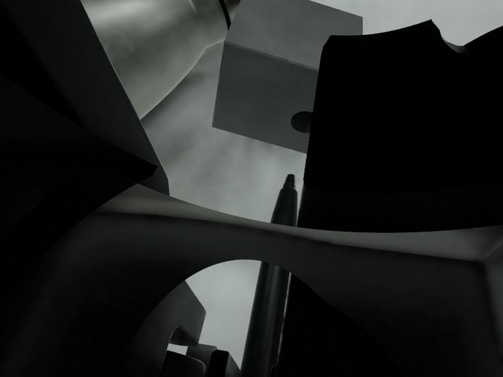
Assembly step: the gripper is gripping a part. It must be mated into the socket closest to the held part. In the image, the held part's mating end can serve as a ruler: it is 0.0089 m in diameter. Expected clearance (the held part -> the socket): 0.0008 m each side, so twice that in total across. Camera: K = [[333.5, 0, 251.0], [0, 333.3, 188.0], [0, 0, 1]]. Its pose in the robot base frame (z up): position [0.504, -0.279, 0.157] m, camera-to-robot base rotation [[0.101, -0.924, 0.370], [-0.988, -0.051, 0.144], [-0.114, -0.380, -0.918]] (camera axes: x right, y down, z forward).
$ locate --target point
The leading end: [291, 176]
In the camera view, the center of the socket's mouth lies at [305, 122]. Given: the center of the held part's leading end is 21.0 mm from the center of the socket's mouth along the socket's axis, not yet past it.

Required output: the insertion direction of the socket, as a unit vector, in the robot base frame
[0.97, -0.06, -0.22]
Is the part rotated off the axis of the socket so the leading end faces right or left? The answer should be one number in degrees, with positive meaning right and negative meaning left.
+1
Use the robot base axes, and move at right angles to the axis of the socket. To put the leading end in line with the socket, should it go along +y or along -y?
-y
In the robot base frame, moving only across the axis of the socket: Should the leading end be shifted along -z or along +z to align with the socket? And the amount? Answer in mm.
+z, 4.1 mm
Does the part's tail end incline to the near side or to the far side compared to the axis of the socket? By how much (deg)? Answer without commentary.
Near side, 1°
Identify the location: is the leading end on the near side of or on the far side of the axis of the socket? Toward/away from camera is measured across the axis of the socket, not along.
Far side
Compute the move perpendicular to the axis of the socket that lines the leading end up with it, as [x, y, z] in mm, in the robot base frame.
[0.8, -2.4, 4.1]
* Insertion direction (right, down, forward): [0.19, -0.81, 0.55]
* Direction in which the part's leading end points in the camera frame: [0.20, -0.80, 0.57]
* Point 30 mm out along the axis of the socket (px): [295, 192]
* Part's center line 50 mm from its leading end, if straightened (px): [267, 337]
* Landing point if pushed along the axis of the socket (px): [298, 130]
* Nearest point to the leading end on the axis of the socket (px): [299, 169]
